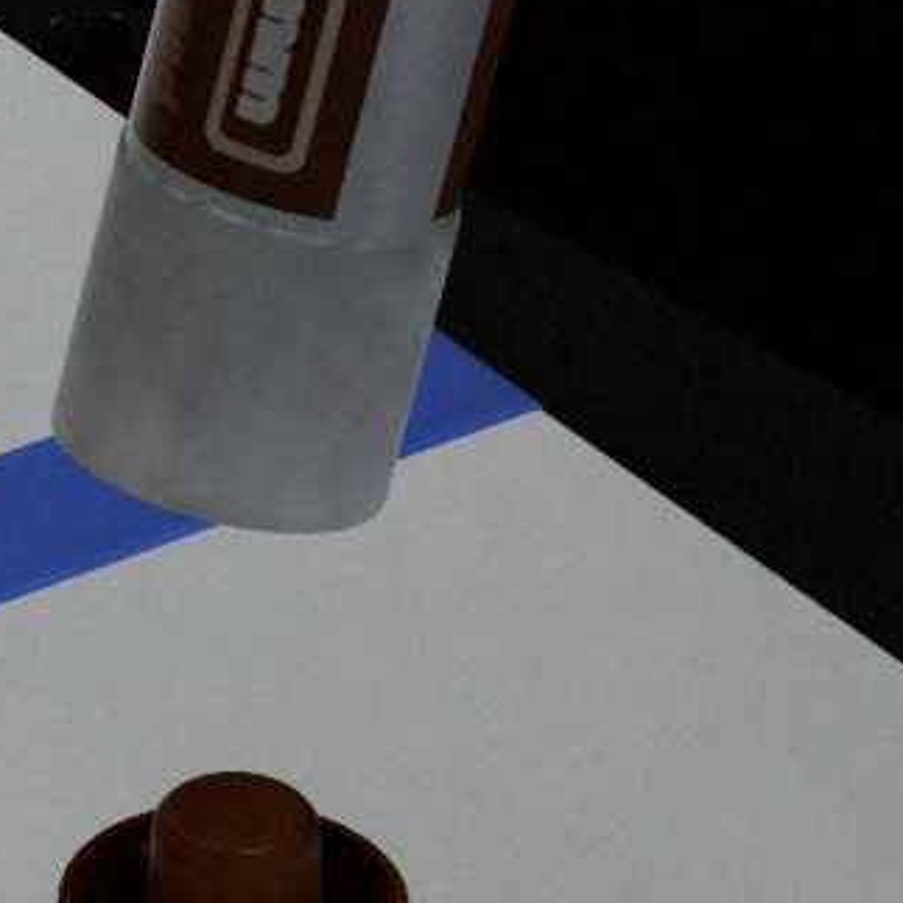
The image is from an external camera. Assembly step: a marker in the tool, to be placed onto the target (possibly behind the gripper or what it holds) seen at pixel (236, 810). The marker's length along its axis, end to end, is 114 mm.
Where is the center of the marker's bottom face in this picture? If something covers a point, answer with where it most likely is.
[217, 461]
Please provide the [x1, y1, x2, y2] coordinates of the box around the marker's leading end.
[48, 387, 385, 537]
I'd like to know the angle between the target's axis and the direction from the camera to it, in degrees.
55.7°
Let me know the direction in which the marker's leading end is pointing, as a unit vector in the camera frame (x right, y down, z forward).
[-0.24, 0.88, 0.41]
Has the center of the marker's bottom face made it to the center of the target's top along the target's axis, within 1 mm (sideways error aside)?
No
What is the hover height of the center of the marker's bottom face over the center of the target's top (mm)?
20 mm
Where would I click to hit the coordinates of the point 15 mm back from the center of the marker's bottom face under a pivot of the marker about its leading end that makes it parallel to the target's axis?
[225, 209]
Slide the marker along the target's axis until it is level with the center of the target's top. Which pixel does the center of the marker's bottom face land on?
[208, 781]
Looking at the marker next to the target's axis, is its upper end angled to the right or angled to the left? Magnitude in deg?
Right, 11.8°
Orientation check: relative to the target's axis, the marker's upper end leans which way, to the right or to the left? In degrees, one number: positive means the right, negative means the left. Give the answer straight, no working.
+11.8
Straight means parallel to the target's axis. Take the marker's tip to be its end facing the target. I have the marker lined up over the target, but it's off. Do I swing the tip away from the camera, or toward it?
Away from the camera.
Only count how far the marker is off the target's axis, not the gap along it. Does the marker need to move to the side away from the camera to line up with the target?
No
